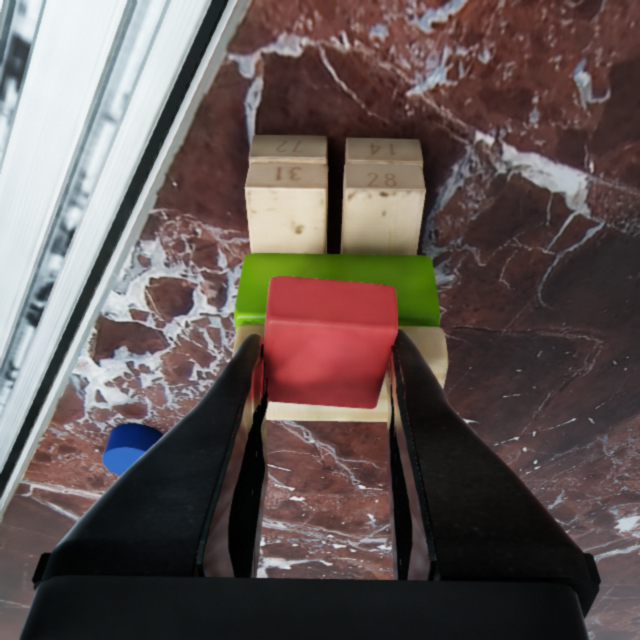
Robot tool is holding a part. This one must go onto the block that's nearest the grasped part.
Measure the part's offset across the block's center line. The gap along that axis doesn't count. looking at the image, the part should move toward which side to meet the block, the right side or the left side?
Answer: the right side
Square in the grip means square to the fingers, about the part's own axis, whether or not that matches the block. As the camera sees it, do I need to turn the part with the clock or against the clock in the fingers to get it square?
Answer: against
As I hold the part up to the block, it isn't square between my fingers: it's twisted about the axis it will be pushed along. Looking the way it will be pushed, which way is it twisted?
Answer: Clockwise
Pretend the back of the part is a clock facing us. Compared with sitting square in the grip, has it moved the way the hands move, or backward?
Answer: It has moved the way the hands move, 6.5°.
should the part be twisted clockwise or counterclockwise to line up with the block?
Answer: counterclockwise
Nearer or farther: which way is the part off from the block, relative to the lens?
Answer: Nearer
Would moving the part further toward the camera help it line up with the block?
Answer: No
